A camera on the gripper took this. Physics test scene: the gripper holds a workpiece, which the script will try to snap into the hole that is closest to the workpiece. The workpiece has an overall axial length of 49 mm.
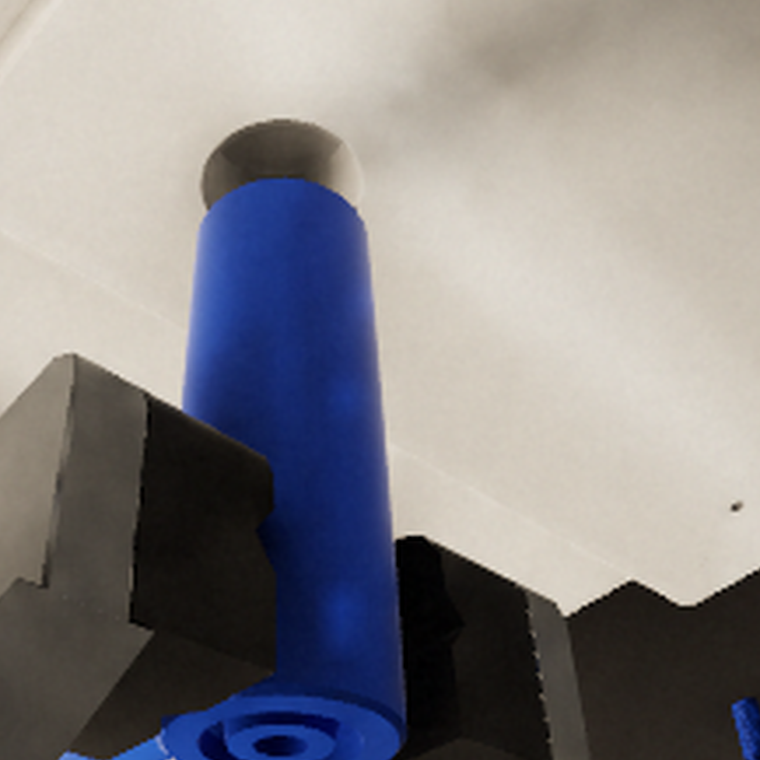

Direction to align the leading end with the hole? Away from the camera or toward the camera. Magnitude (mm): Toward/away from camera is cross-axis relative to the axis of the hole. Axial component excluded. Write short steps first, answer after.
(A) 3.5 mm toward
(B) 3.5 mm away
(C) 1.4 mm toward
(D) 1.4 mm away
Leading end at x=282, y=244, hole at x=281, y=187
Gap along the axis ≈ 13.9 mm
Pushed straight in, it lands at x=278, y=159
Its miss has a component of 27.2 px toward the camera
Scale that way ≈ 7.7 px/mm
Offset = 27.2 / 7.7 = 3.5 mm
Final answer: B
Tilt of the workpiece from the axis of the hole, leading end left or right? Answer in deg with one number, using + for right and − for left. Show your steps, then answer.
Leading end at x=282, y=244
30 mm back along its center line: x=281, y=504
If it were straight, that would be at x=295, y=505
The difference has a component of 13.1 px left
At about 13.56 px/mm, that's 13.1 / 13.56 = 1.0 mm
Its back end leans asin(1.0 / 30) = 2° that way, so its leading end points right
Final answer: 2
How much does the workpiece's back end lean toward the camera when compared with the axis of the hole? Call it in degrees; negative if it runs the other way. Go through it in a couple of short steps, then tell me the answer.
If it were straight, the workpiece would be seen about 40° from end-on
It's seen about 39° from end-on
Its back end leans 40 - 39 = 1° toward the camera, so its leading end points away from the camera
Final answer: 1
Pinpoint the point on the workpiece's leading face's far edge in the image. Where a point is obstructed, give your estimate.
x=285, y=307
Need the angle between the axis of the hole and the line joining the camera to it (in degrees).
36 degrees
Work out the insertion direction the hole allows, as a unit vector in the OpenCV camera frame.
[-0.03, -0.75, 0.67]
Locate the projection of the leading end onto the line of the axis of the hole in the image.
x=285, y=272
